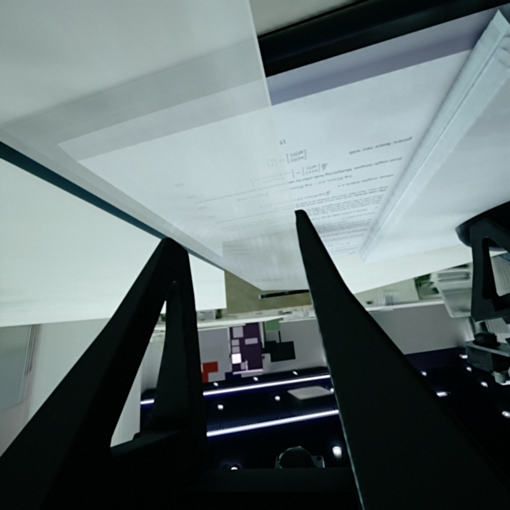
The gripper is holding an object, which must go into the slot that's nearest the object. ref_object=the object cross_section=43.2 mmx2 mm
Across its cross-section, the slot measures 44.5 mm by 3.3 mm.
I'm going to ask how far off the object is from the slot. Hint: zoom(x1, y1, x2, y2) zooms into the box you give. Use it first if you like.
zoom(210, 230, 350, 370)
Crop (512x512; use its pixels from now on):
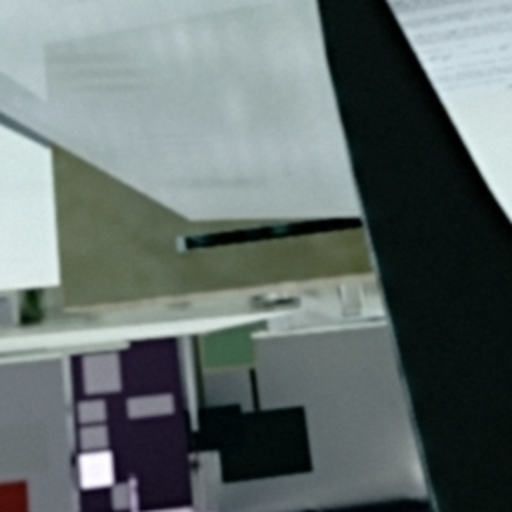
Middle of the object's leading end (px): (277, 214)
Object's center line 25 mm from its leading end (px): (263, 200)
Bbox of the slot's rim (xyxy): [183, 213, 364, 250]
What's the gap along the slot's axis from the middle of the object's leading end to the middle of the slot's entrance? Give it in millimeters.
Unclear from nearly end-on: roughly 0 to 7 mm. A look from the side would help.
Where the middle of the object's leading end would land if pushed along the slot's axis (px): (278, 215)
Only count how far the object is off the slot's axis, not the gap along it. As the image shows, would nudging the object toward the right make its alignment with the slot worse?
Yes
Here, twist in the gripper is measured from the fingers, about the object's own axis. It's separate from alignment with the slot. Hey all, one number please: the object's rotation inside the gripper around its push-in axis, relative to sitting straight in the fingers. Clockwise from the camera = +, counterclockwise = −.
7°
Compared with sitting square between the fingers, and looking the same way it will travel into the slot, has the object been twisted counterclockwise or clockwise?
clockwise
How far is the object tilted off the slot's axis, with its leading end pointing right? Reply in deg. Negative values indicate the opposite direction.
-1
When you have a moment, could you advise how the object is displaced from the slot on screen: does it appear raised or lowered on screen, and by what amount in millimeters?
Raised, 4 mm
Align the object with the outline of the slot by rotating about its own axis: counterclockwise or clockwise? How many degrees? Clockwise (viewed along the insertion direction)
6° counterclockwise
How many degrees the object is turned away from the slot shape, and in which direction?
6° clockwise
